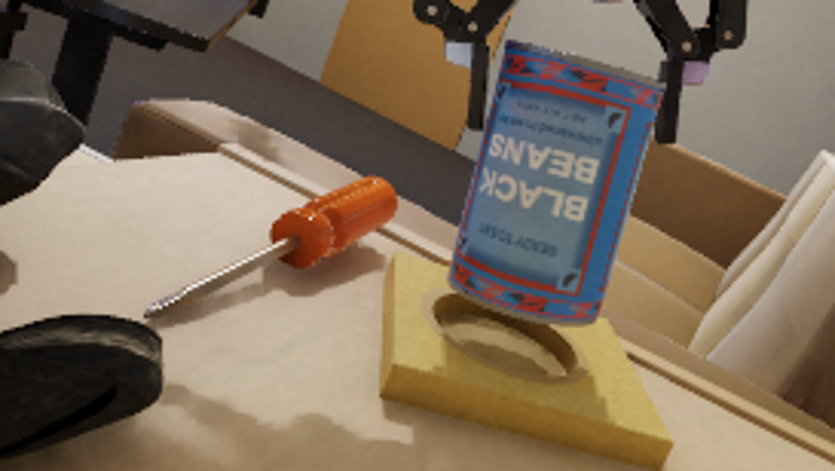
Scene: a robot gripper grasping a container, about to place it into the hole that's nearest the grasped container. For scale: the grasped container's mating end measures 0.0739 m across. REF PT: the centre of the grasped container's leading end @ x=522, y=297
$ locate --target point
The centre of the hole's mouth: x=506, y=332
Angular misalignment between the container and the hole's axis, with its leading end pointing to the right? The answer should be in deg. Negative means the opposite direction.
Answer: +9

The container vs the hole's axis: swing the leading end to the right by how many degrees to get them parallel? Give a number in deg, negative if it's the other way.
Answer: -9

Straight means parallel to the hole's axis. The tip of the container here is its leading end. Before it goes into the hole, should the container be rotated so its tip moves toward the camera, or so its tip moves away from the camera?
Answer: It should be rotated so its tip moves away from the camera.

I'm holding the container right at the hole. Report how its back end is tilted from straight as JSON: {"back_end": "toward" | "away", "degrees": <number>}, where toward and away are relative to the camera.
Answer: {"back_end": "away", "degrees": 5}

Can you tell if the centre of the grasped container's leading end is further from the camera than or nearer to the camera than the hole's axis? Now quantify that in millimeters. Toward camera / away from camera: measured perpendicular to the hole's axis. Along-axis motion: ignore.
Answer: Hard to tell from this view: somewhere between 4.0 mm nearer and 12.0 mm further. A closer look or another angle would help.

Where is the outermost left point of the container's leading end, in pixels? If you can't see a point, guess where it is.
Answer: x=447, y=276

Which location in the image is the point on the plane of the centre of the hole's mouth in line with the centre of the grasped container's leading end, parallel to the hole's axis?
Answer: x=507, y=333
